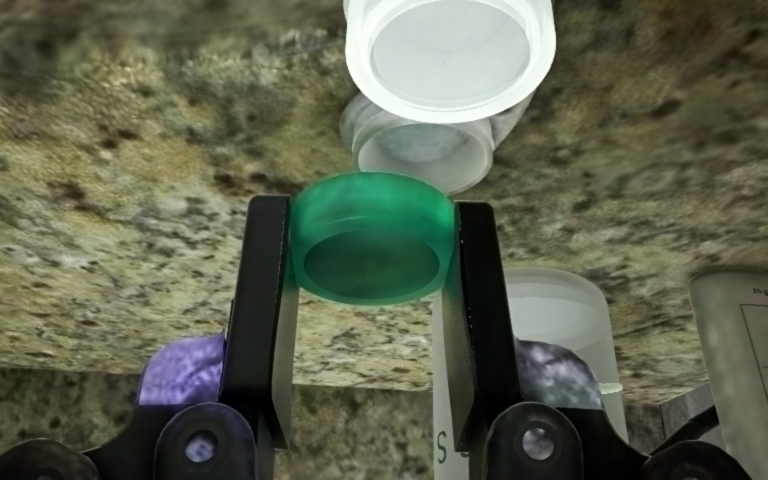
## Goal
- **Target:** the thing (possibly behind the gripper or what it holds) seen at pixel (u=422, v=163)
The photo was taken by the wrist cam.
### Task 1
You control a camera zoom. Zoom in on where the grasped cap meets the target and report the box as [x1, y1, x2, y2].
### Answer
[90, 0, 530, 440]
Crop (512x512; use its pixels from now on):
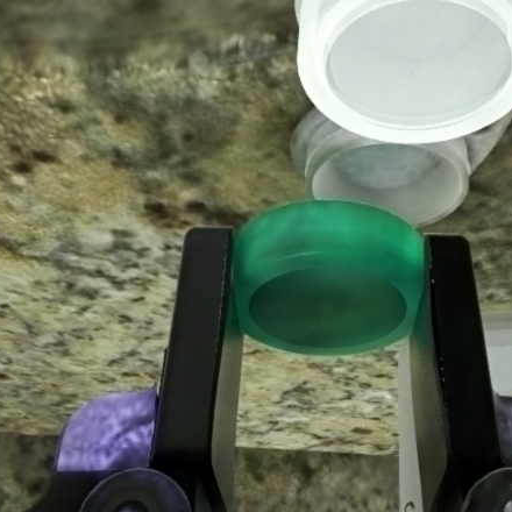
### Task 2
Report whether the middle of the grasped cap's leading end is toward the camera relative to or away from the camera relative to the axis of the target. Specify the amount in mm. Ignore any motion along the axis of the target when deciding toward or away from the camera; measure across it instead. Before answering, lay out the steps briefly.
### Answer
Leading end at (328, 260), target at (386, 190)
Gap along the axis ≈ 13.7 mm
Pushed straight on, it lands at (330, 187)
Its miss has a component of 2.8 px toward the camera
Scale that way ≈ 3.43 px/mm
Offset = 2.8 / 3.43 = 0.8 mm
Answer: Toward, 0.8 mm
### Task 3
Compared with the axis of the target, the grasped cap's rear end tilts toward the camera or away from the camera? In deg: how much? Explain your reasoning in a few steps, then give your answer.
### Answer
Leading end at (328, 260)
10 mm back along its center line: (327, 316)
If it were straight, that would be at (326, 319)
The difference has a component of 2.8 px toward the camera
At about 2.77 px/mm, that's 2.8 / 2.77 = 1.0 mm
Its rear end leans asin(1.0 / 10) = 6° that way, so its leading end points away from the camera
Answer: Toward, 6°
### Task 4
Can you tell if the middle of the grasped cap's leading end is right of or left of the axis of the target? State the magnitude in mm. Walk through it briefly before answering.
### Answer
Leading end at (328, 260), target at (386, 190)
Gap along the axis ≈ 13.7 mm
Pushed straight on, it lands at (330, 187)
Its miss has a component of 56.4 px left
Scale that way ≈ 6.11 px/mm
Offset = 56.4 / 6.11 = 9.2 mm
Answer: Left, 9.2 mm
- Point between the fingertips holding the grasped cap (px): (328, 265)
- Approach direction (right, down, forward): [0.02, -0.89, 0.46]
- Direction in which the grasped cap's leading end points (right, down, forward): [-0.01, -0.84, 0.55]
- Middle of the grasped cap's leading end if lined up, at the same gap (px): (387, 264)
